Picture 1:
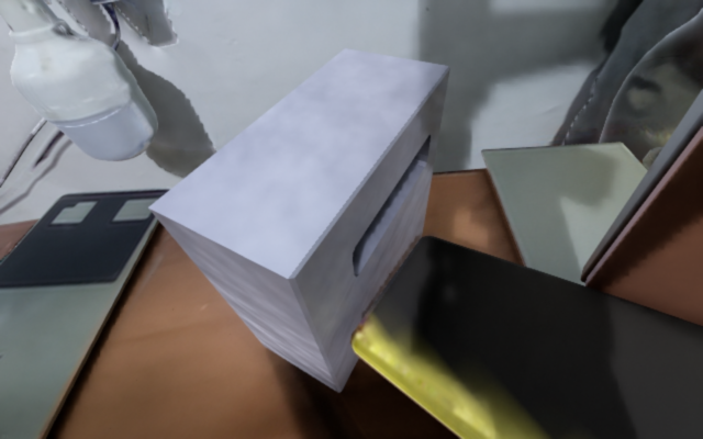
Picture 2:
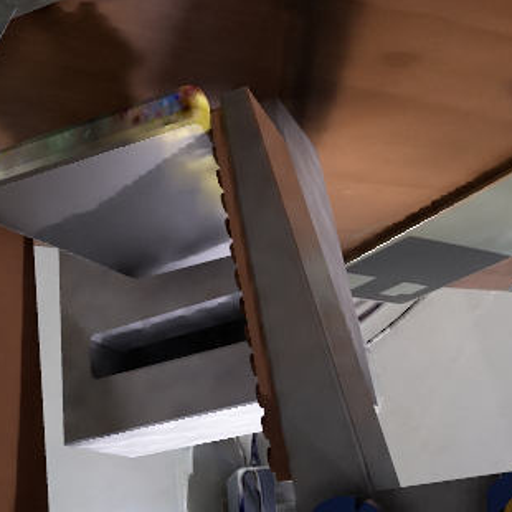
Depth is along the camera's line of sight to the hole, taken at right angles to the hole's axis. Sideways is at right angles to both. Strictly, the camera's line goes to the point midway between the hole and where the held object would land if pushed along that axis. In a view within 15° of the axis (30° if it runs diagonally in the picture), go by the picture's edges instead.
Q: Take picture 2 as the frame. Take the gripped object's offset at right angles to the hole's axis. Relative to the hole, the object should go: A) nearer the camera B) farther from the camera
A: B
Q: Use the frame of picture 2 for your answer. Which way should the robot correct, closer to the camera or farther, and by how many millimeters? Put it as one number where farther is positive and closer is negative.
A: +1 mm
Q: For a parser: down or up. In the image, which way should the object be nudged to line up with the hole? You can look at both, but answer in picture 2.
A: down
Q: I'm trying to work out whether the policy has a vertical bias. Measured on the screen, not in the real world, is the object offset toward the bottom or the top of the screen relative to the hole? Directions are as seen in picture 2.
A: Top
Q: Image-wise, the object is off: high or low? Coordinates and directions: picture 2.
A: High
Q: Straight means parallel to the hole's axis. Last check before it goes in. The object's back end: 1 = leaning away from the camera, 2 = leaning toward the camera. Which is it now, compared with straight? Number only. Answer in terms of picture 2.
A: 2
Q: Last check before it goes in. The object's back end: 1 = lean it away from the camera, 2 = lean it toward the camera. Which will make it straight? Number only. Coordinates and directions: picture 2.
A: 1
